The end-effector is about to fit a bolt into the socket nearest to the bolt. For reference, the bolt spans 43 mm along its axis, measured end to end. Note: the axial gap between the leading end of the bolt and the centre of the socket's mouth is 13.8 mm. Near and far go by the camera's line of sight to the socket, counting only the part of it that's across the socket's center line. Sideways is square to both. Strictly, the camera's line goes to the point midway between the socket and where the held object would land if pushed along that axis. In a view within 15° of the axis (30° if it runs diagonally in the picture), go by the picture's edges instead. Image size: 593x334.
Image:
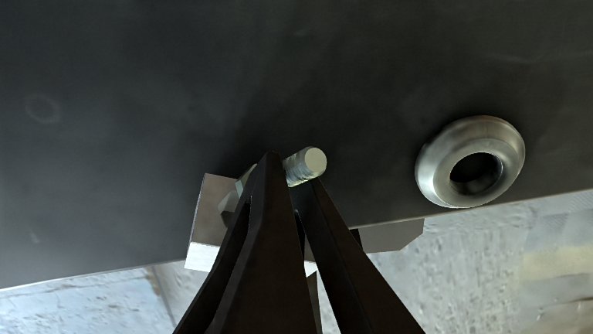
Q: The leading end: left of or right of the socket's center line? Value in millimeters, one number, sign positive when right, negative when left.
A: 1.4
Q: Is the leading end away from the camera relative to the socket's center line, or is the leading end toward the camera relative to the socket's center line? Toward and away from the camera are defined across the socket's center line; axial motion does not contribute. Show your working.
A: Leading end at (255, 189), socket at (240, 210)
Gap along the axis ≈ 13.8 mm
Pushed straight in, it lands at (247, 203)
Its miss has a component of 9.8 px away from the camera
Scale that way ≈ 2.5 px/mm
Offset = 9.8 / 2.5 = 3.9 mm
So: away
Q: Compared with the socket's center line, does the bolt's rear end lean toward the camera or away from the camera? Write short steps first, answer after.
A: Leading end at (255, 189)
30 mm back along its center line: (293, 170)
If it were straight, that would be at (275, 150)
The difference has a component of 7.6 px toward the camera
At about 2.98 px/mm, that's 7.6 / 2.98 = 2.6 mm
Its rear end leans asin(2.6 / 30) = 5° that way, so its leading end points away from the camera
So: toward
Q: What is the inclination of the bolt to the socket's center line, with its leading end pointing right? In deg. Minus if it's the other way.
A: -14
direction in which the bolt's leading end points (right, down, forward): [-0.45, 0.22, 0.86]
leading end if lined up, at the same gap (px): (246, 196)
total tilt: 15 degrees
